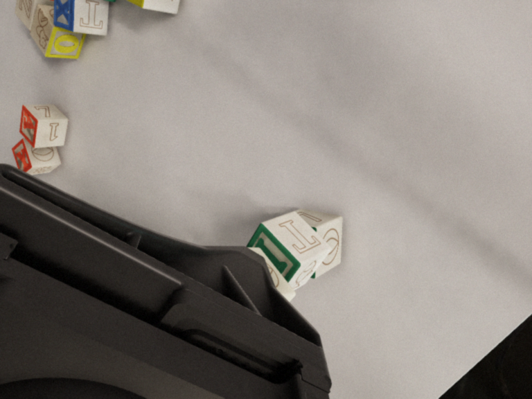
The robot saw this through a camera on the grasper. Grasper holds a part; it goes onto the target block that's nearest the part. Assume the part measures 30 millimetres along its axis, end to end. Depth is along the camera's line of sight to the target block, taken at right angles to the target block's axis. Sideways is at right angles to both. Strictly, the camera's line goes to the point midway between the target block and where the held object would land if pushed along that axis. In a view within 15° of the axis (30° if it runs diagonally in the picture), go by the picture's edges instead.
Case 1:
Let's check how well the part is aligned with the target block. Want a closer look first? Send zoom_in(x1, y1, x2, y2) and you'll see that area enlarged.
zoom_in(160, 160, 370, 370)
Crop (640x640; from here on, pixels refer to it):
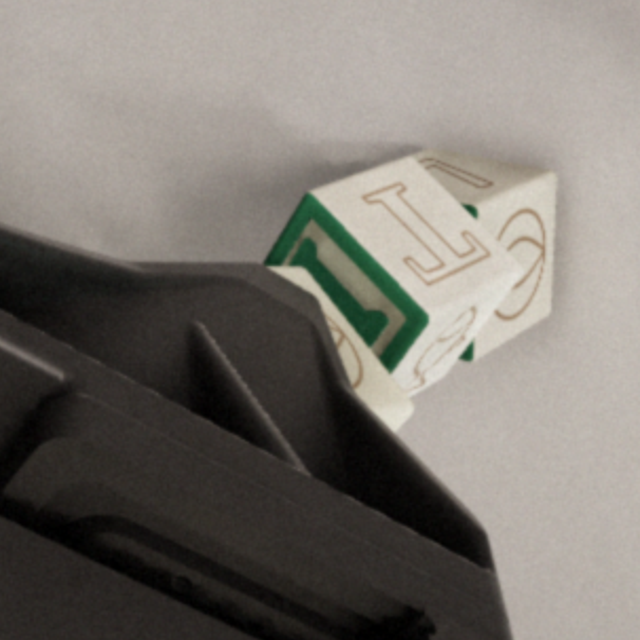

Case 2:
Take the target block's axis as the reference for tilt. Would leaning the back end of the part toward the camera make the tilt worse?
Yes

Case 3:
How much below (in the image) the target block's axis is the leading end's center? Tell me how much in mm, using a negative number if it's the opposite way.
10.2

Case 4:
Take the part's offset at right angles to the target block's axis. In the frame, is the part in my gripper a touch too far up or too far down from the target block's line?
down

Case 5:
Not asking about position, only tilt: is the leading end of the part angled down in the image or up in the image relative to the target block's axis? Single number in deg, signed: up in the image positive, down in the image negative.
-13

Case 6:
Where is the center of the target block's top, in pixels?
(325, 315)

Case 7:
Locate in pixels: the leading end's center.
(303, 399)

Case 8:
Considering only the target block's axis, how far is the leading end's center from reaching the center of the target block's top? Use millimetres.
12.9 mm

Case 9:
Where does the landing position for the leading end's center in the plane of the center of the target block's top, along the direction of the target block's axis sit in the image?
(352, 372)
